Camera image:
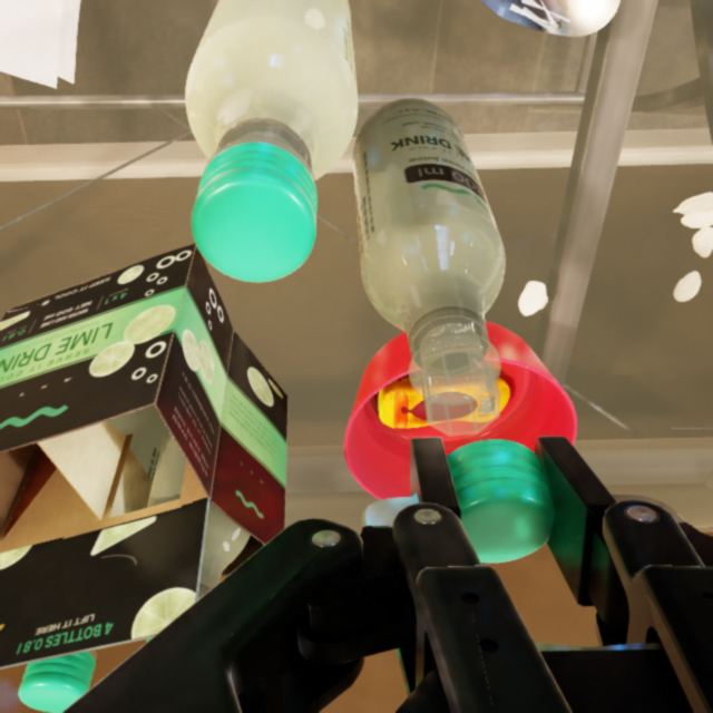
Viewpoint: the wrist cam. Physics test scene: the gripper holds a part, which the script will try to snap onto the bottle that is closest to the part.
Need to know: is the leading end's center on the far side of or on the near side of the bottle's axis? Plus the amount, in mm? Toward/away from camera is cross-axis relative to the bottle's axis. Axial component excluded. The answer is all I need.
Far side, 1.5 mm
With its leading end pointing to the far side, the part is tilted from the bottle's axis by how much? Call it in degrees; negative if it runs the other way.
1
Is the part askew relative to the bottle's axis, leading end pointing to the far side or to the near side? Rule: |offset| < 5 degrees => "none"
none
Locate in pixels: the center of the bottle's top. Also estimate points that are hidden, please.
x=463, y=410
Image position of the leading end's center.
x=486, y=474
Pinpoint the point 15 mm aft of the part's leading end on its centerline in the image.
x=498, y=525
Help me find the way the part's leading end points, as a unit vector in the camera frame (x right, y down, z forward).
[-0.03, -0.64, 0.77]
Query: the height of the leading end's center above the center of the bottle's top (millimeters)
21.0 mm
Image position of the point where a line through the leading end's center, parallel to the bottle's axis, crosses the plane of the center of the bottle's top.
x=472, y=412
